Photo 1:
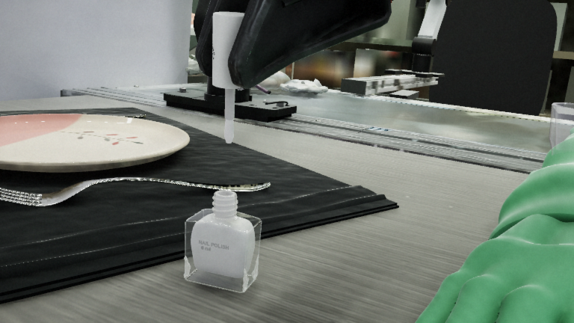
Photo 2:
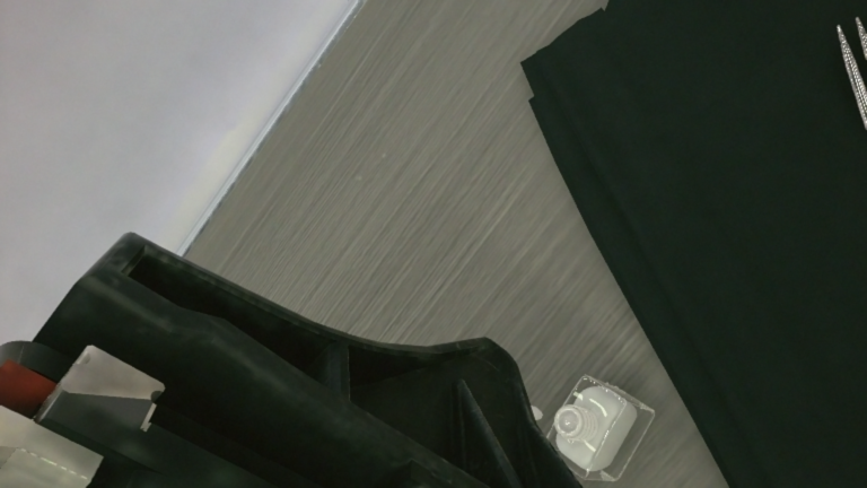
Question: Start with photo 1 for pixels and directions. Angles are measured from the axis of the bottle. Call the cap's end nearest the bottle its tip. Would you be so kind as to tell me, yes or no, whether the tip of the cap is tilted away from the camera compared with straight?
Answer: Yes

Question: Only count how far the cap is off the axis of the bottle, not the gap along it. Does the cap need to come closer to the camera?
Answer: Yes.

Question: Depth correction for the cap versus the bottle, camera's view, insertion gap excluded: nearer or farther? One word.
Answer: nearer

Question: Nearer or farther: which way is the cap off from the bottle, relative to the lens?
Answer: Farther
